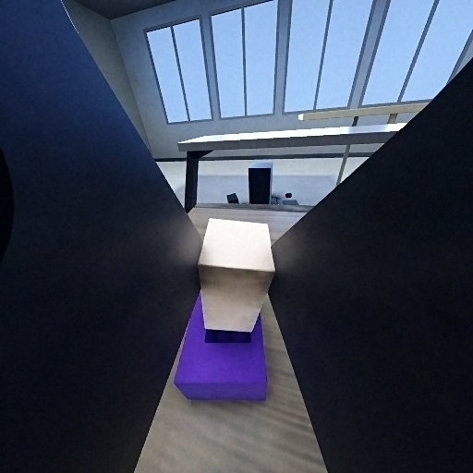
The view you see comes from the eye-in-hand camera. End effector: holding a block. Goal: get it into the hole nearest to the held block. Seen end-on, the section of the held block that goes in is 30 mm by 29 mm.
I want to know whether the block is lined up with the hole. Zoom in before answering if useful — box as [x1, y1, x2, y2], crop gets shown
[170, 220, 350, 400]
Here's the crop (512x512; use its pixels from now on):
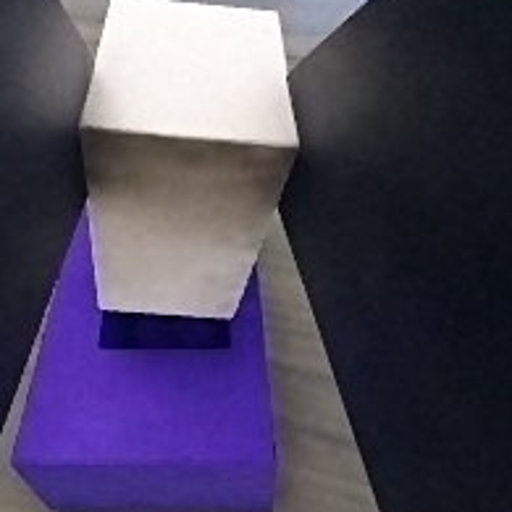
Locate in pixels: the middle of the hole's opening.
(167, 284)
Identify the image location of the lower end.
(171, 250)
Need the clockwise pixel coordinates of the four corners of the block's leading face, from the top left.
(118, 191), (230, 201), (233, 322), (98, 310)
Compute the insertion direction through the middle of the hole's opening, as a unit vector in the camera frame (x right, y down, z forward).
[0.07, 0.82, 0.57]
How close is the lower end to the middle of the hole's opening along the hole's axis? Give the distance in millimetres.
15 mm
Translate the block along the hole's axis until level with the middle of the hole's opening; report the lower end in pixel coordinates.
(176, 284)
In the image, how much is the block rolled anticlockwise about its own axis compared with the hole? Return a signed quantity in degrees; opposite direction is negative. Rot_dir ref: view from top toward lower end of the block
-1
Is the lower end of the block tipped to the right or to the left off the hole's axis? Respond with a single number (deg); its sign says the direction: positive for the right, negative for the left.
-8
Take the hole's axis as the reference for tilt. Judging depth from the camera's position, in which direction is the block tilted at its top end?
Toward the camera's position
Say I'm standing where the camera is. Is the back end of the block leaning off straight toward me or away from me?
Toward
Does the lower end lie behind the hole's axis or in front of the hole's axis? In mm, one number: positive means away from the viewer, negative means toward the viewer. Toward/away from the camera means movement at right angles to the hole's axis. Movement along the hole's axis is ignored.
0
